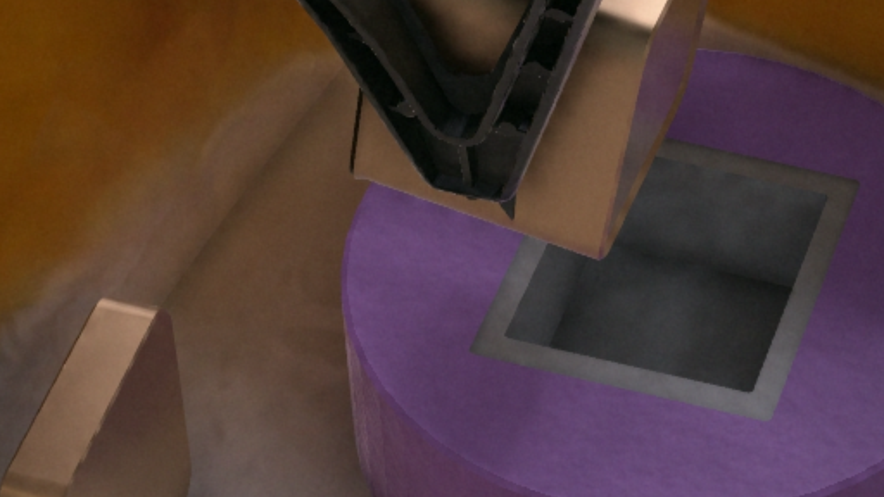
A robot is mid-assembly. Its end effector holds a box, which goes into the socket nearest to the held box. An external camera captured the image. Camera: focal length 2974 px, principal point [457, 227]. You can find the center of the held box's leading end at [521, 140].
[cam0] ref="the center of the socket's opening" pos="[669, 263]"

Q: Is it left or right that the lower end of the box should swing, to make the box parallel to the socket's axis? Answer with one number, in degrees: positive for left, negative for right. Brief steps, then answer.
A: Lower end at [521, 140]
10 mm back along its center line: [529, 93]
If it were straight, that would be at [519, 93]
The difference has a component of 10.3 px right
At about 6.57 px/mm, that's 10.3 / 6.57 = 1.6 mm
Its upper end leans asin(1.6 / 10) = 9° that way, so its lower end points left
Final answer: -9
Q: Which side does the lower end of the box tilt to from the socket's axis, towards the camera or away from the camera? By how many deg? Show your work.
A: Lower end at [521, 140]
10 mm back along its center line: [529, 93]
If it were straight, that would be at [519, 93]
The difference has a component of 0.1 px towards the camera
At about 4.43 px/mm, that's 0.1 / 4.43 = 0.0 mm
Its upper end leans asin(0.0 / 10) = 0° that way
Final answer: 0°
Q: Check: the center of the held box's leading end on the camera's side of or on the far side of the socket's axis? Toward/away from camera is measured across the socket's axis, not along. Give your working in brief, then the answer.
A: Lower end at [521, 140], socket at [669, 263]
Gap along the axis ≈ 33.5 mm
Pushed straight in, it lands at [526, 290]
Its miss has a component of 26.0 px towards the camera
Scale that way ≈ 4.4 px/mm
Offset = 26.0 / 4.4 = 5.9 mm
Final answer: camera's side
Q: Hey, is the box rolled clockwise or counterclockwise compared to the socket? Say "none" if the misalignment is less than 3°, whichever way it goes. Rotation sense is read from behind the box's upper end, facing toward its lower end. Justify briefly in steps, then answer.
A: Across its lower end, its midline runs from [400, 99] to [643, 182]
Matched to the socket, that would run from [400, 100] to [643, 181]
So it's rolled about 0°
Final answer: none
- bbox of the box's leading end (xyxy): [350, 20, 683, 271]
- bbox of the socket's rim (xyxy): [503, 142, 829, 395]
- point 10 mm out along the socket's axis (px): [670, 220]
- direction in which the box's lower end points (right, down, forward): [-0.12, 0.70, 0.71]
